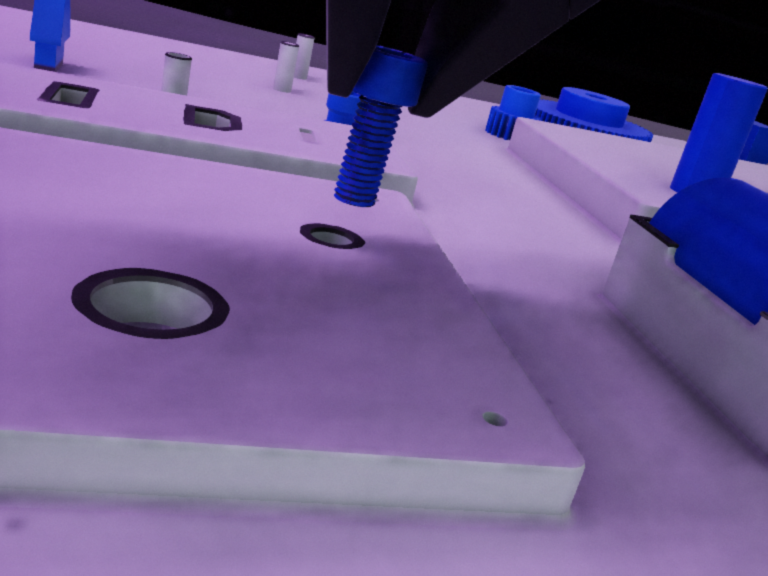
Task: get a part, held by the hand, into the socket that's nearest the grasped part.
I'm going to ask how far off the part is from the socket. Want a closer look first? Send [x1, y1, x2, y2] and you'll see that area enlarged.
[210, 20, 470, 280]
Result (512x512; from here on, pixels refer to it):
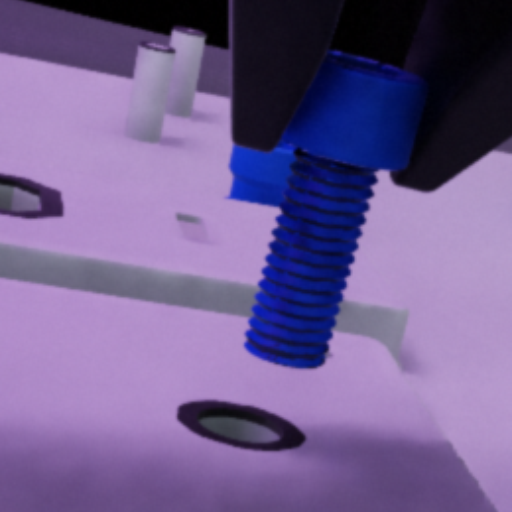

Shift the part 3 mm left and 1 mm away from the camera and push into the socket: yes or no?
Yes. It's already straight, so go ahead.

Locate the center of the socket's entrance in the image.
[240, 425]

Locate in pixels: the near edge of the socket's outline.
[236, 440]

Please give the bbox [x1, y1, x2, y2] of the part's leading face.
[242, 338, 324, 369]

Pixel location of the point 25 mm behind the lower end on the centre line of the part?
[347, 97]

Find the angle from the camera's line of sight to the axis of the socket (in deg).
70 degrees

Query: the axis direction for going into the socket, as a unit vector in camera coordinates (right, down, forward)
[-0.22, 0.90, 0.38]

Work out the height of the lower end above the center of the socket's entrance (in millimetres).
9 mm

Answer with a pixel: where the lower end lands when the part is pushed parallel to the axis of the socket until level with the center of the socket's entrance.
[265, 434]

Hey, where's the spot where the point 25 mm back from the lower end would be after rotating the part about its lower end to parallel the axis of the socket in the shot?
[339, 95]

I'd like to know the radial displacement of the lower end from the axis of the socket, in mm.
3 mm

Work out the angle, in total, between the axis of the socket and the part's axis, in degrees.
2 degrees
